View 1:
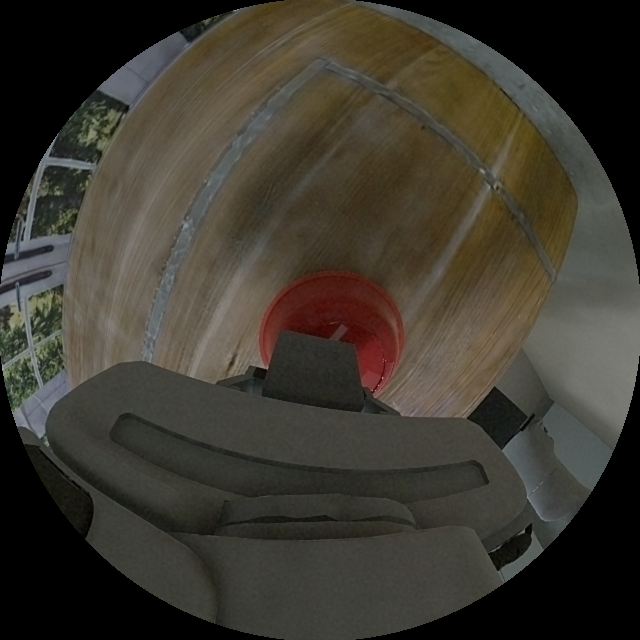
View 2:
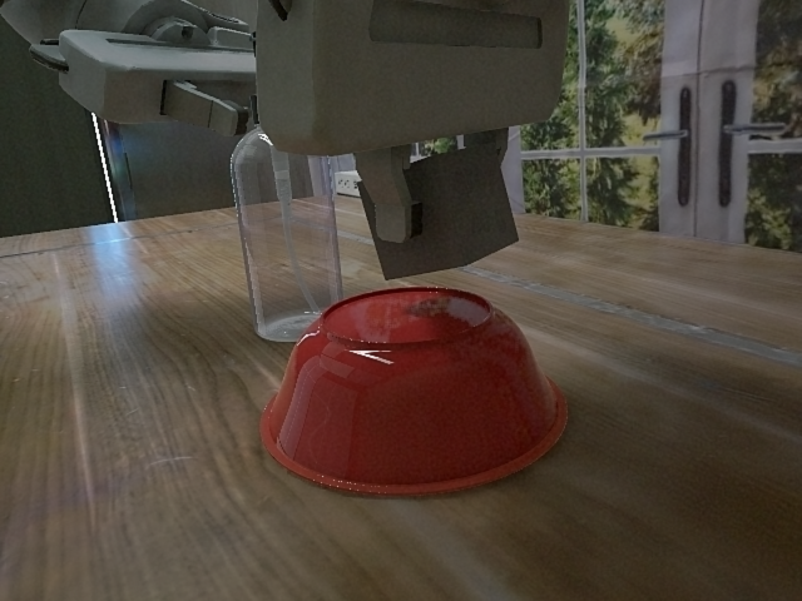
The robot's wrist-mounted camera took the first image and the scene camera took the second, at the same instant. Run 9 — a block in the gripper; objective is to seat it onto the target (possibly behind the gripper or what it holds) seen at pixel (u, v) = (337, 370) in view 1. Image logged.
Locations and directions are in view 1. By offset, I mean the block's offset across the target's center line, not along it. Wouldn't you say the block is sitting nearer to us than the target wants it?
Yes
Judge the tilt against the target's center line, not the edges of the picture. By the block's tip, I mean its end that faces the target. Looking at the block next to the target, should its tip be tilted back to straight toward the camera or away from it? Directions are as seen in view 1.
Its tip should be tilted back away from the camera.
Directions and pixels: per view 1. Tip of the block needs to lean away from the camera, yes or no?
Yes
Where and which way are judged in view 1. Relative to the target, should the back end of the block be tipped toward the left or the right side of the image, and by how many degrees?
Toward the right side, 3 degrees
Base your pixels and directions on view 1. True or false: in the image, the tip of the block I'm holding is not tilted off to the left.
True
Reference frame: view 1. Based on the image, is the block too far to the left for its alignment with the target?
Yes
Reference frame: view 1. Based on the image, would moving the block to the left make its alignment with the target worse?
Yes
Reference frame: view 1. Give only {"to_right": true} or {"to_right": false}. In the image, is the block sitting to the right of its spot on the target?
{"to_right": false}
